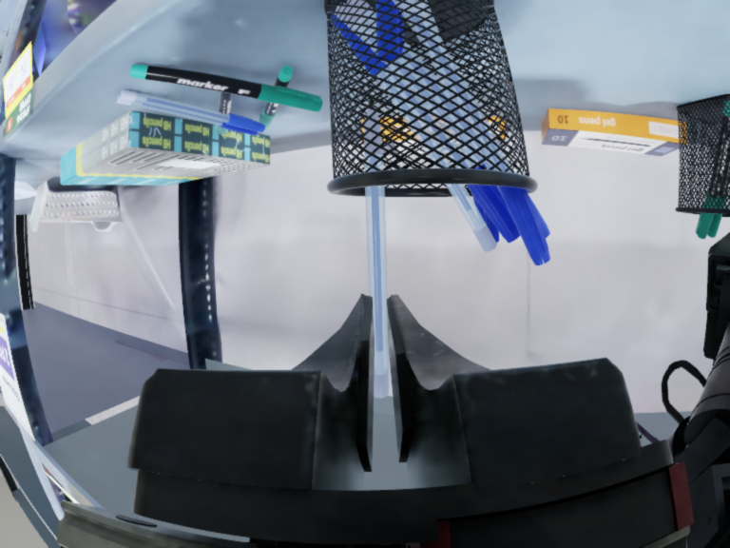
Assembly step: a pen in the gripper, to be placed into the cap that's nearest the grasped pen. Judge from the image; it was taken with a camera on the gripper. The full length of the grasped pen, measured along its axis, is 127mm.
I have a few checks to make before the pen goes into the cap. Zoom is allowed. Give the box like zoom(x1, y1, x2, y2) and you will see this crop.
zoom(270, 40, 420, 190)
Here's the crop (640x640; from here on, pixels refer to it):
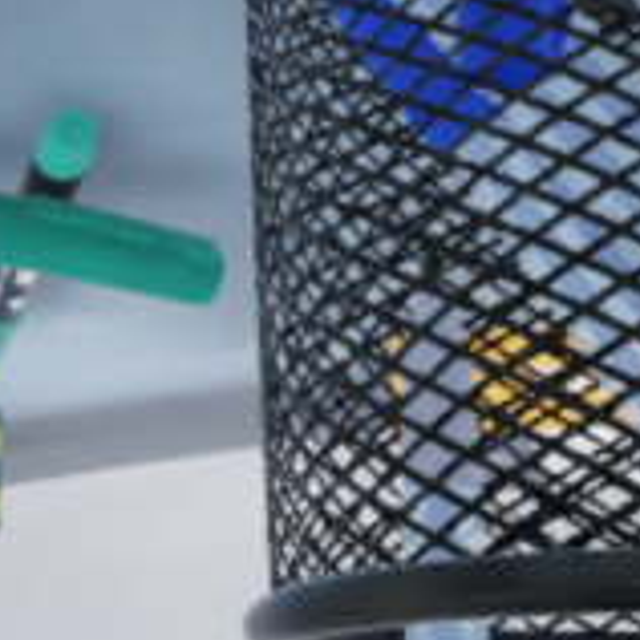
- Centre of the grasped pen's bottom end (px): (431, 232)
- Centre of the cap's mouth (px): (507, 77)
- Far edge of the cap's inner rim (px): (507, 93)
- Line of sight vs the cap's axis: 66°
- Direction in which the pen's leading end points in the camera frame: [-0.04, -0.98, -0.21]
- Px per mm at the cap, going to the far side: 4.1
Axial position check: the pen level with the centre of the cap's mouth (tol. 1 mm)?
No
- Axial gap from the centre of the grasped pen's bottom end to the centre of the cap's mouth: 16.3 mm
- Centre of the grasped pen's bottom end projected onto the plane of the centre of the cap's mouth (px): (426, 76)
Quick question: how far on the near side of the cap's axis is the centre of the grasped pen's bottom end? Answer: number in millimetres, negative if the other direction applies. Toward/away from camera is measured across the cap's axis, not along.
0.8
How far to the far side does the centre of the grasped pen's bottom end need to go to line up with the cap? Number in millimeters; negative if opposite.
0.8
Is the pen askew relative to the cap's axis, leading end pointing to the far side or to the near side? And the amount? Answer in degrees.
Near side, 3°
